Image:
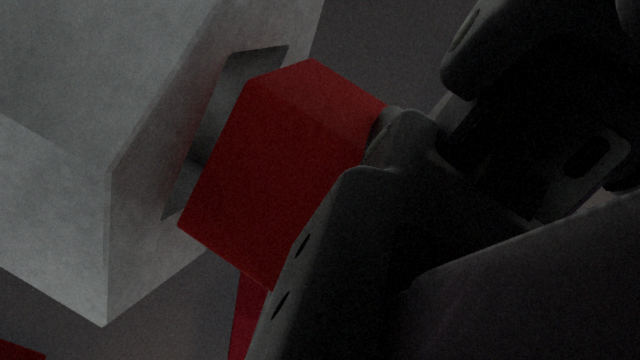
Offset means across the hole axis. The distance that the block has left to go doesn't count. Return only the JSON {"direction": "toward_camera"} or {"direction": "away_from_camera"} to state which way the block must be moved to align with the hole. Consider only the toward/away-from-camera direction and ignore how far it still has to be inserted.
{"direction": "away_from_camera"}
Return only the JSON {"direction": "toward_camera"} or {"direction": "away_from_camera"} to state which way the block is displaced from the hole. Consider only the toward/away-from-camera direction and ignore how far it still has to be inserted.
{"direction": "toward_camera"}
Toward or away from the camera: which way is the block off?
Toward the camera
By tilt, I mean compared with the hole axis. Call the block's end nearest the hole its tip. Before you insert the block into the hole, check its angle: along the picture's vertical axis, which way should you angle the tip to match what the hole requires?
Down
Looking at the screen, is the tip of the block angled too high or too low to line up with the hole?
Too high
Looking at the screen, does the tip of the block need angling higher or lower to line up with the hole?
Lower
